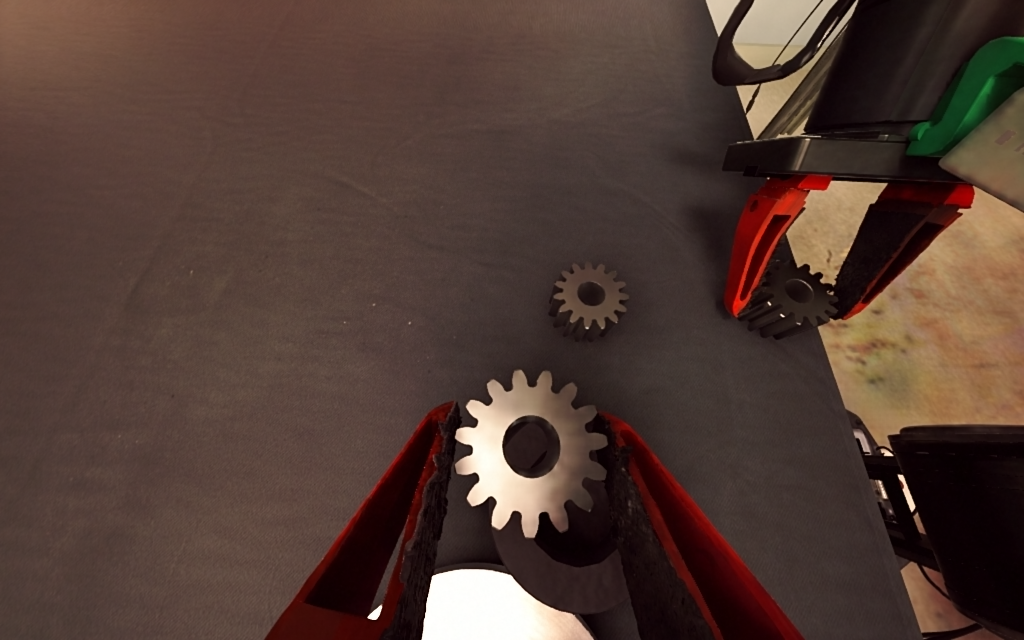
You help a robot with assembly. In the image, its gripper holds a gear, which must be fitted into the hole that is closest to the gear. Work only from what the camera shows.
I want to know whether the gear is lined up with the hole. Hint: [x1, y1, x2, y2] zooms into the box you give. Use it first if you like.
[350, 270, 700, 620]
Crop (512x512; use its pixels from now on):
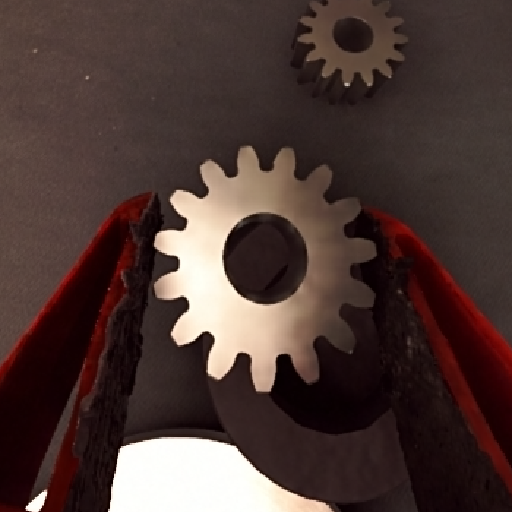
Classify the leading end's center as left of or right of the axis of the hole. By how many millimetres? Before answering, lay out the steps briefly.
Leading end at [257, 255], hole at [330, 338]
Gap along the axis ≈ 26.5 mm
Pushed straight in, it lands at [252, 253]
Its miss has a component of 74.1 px left
Scale that way ≈ 3.51 px/mm
Offset = 74.1 / 3.51 = 21.1 mm
Final answer: Left, 21.1 mm
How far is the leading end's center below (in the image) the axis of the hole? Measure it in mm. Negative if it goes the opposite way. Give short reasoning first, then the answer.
Leading end at [257, 255], hole at [330, 338]
Gap along the axis ≈ 26.5 mm
Pushed straight in, it lands at [252, 253]
Its miss has a component of 84.5 px up in the image
Scale that way ≈ 3.92 px/mm
Offset = 84.5 / 3.92 = 21.6 mm
Final answer: -21.6
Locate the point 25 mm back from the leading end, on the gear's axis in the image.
[265, 257]
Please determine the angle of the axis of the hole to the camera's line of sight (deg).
14°
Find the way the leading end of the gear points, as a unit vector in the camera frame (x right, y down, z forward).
[-0.01, 0.37, 0.93]
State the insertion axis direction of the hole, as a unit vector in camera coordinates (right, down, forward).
[-0.01, 0.37, 0.93]
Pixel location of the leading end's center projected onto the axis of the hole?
[355, 361]
